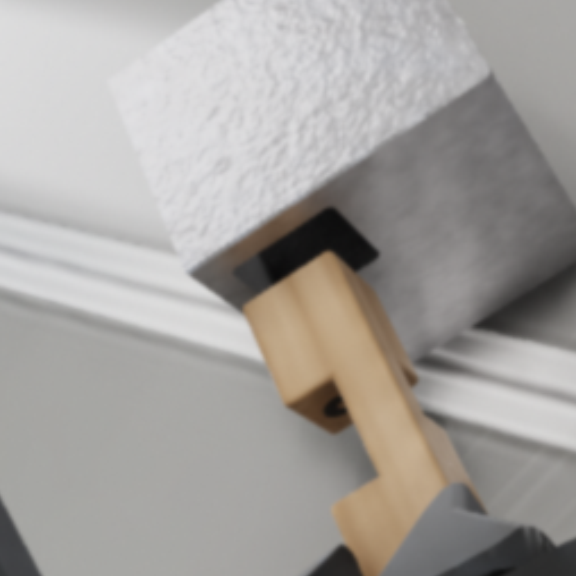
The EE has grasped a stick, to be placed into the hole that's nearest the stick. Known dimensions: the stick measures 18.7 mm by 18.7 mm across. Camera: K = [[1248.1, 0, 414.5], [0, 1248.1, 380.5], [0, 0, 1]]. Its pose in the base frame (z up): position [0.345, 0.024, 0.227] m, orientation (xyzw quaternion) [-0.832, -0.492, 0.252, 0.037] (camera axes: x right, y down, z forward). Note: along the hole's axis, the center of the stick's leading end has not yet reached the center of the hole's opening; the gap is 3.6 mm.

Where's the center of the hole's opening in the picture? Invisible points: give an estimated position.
(308, 263)
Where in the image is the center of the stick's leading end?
(308, 296)
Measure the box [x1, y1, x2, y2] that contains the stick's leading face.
[238, 245, 374, 342]
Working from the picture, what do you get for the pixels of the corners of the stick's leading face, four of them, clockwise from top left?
(238, 305), (328, 245), (374, 287), (289, 342)
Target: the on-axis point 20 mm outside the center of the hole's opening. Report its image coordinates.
(350, 354)
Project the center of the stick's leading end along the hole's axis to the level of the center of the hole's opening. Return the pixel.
(301, 280)
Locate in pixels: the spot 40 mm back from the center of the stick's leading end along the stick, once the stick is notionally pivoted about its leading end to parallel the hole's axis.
(396, 487)
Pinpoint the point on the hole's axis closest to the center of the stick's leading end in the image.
(315, 278)
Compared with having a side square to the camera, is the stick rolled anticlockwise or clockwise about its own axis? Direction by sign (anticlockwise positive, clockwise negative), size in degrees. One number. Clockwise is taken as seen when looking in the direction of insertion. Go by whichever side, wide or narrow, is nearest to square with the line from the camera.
14.7
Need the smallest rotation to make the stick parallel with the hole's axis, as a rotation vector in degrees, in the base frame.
[0, 0, -1]
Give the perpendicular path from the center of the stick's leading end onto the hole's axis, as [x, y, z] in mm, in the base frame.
[0.0, 3.3, 3.3]
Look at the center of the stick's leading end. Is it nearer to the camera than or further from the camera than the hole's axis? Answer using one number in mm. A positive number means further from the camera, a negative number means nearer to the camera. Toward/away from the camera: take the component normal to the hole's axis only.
4.0
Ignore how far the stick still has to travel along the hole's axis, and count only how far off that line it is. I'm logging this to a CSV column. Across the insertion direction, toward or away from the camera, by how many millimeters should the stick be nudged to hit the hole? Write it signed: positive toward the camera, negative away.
4.0
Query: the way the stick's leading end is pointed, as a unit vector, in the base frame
[-1.00, -0.01, 0.01]
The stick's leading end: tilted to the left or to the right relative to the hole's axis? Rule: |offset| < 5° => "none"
none
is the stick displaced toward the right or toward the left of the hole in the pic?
toward the left
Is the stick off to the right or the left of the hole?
It's off to the left.
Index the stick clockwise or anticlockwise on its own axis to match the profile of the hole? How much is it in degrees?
Clockwise, 0.1°
